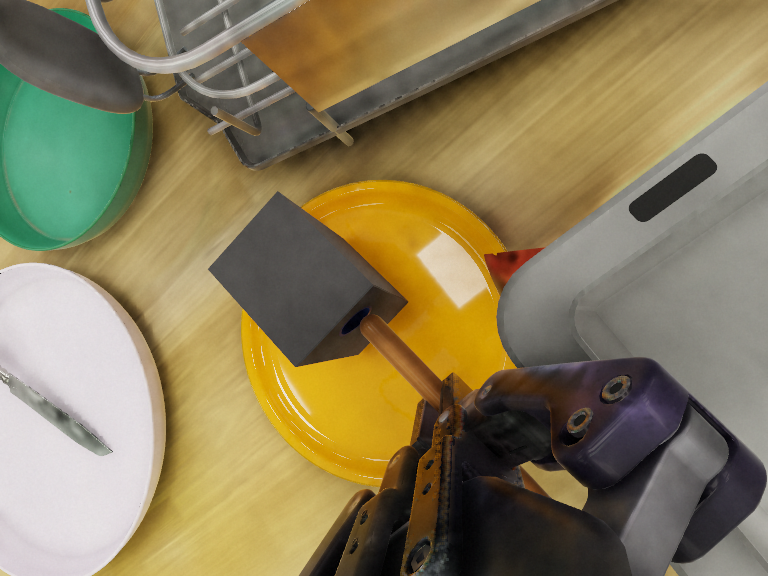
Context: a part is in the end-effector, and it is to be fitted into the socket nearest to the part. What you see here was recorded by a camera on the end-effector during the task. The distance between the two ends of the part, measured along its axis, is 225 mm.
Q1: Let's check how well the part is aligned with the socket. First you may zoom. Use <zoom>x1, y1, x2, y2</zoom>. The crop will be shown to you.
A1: <zoom>310, 270, 480, 440</zoom>
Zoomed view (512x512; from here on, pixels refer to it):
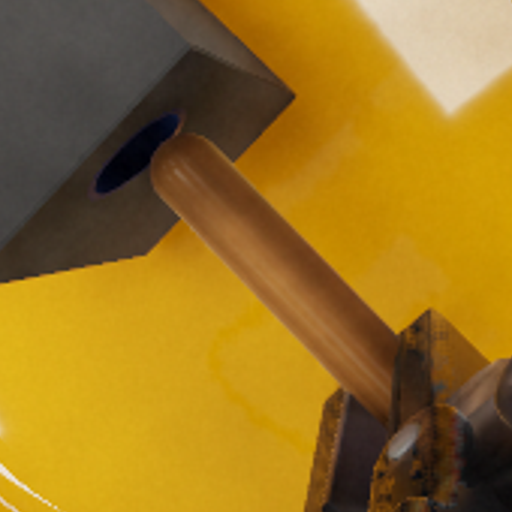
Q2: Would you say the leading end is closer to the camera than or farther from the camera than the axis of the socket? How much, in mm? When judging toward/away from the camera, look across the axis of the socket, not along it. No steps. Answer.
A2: closer, 5 mm
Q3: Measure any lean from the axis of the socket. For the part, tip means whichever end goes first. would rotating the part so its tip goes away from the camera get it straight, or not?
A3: yes
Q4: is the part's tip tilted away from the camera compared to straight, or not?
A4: no
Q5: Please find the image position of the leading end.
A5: (161, 143)
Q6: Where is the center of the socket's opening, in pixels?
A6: (138, 154)
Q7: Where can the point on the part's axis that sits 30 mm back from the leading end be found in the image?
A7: (312, 300)
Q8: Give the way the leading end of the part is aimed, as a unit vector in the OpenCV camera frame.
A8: [-0.70, -0.71, 0.10]
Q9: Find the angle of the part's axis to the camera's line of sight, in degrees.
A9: 85 degrees
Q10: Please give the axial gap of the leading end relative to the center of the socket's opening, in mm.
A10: 2 mm
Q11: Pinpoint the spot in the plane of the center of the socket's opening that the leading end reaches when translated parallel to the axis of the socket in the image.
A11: (149, 131)
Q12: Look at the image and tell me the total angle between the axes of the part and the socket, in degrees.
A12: 8 degrees
